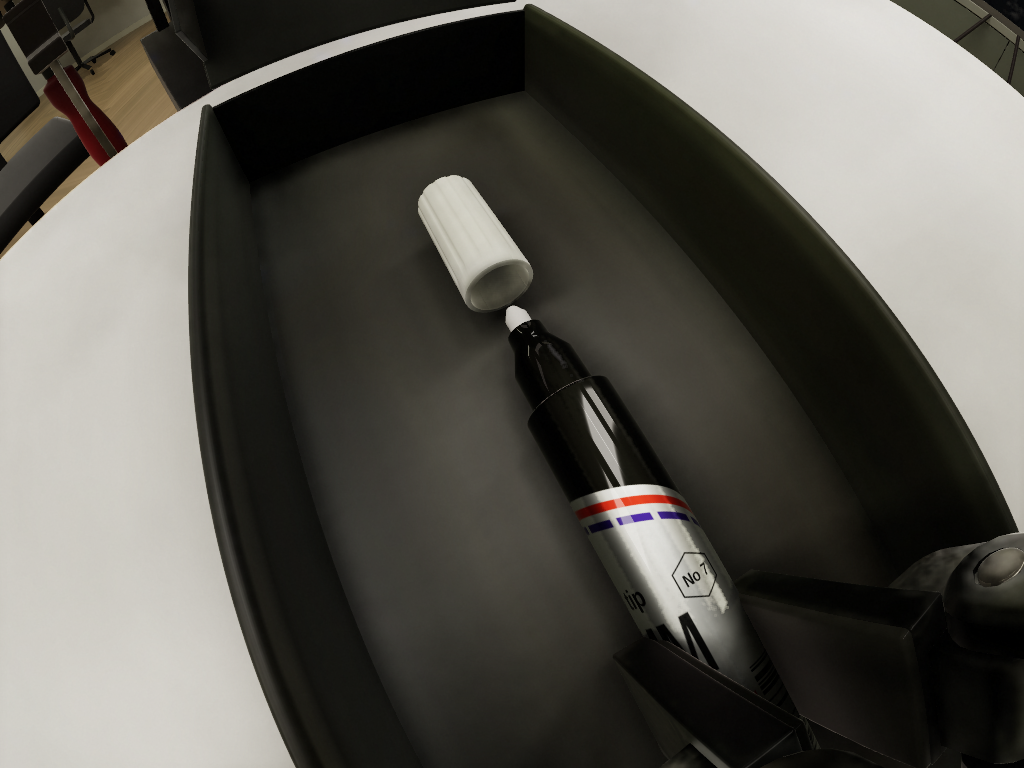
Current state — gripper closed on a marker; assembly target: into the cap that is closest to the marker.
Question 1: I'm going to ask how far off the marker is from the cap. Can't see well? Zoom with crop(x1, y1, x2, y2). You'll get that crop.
crop(380, 240, 640, 500)
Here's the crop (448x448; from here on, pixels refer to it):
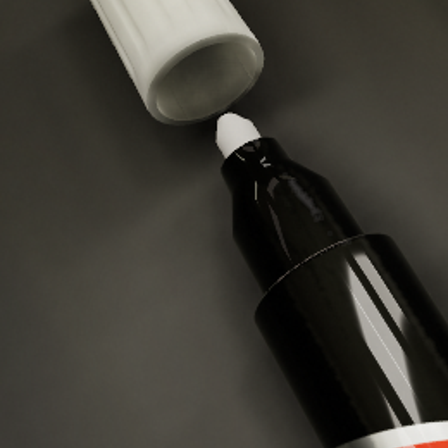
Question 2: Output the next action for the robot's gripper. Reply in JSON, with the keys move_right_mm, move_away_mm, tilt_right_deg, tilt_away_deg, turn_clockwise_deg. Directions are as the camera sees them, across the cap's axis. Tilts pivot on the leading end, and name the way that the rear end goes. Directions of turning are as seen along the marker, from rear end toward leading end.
{"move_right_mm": 0.3, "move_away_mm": -1.5, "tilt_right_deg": -1, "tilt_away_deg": 0, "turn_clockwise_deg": 0}
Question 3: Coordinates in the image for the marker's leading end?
(223, 116)
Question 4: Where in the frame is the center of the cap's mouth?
(207, 82)
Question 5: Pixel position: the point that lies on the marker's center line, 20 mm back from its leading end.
(318, 271)
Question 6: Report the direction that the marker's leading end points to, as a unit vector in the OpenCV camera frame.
[-0.45, -0.80, 0.41]
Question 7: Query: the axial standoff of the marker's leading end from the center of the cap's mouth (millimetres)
3.7
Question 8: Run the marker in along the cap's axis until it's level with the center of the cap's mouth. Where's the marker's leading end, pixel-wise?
(208, 91)
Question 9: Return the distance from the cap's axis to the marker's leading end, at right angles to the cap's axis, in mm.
1.5
